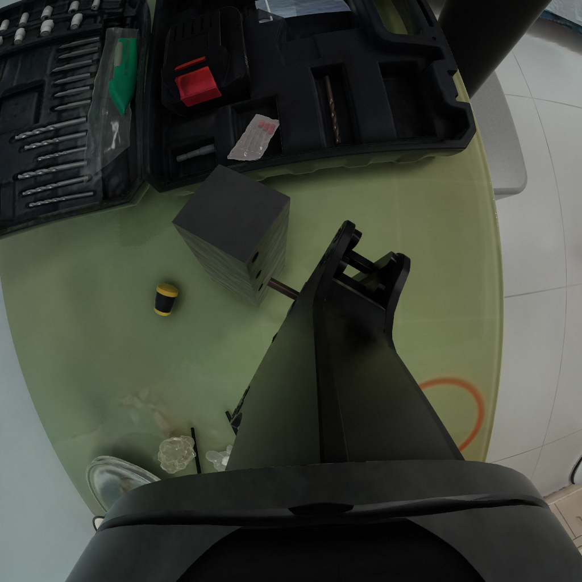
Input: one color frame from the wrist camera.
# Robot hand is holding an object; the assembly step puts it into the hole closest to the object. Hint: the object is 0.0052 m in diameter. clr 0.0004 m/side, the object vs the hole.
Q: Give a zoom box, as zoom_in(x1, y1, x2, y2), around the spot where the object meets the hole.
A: zoom_in(210, 230, 310, 330)
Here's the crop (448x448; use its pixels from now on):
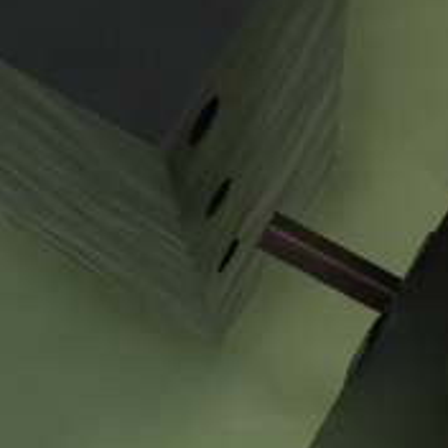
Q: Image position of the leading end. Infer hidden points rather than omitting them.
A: (264, 228)
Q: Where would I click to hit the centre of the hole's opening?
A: (218, 198)
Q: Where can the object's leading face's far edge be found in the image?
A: (263, 227)
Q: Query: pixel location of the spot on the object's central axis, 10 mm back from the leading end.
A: (335, 266)
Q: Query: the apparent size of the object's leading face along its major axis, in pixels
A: 42 px
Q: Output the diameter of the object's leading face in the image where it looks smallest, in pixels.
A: 4 px
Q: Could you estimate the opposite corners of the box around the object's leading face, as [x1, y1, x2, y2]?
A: [254, 209, 274, 247]
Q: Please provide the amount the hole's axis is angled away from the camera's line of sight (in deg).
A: 78°
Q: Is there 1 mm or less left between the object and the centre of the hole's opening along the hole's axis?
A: No
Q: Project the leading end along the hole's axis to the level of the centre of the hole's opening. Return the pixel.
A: (216, 201)
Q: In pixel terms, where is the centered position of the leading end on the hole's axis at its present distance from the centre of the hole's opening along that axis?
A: (266, 226)
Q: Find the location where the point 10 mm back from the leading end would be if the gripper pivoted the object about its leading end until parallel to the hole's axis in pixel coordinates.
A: (334, 268)
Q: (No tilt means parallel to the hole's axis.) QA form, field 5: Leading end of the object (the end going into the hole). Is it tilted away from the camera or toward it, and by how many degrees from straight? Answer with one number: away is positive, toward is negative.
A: -15°
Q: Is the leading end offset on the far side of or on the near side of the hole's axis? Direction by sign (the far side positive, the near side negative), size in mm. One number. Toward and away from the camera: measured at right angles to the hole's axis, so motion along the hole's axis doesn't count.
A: -0.1
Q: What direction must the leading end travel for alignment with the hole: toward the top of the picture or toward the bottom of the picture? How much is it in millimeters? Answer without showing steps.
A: Up, 0.3 mm
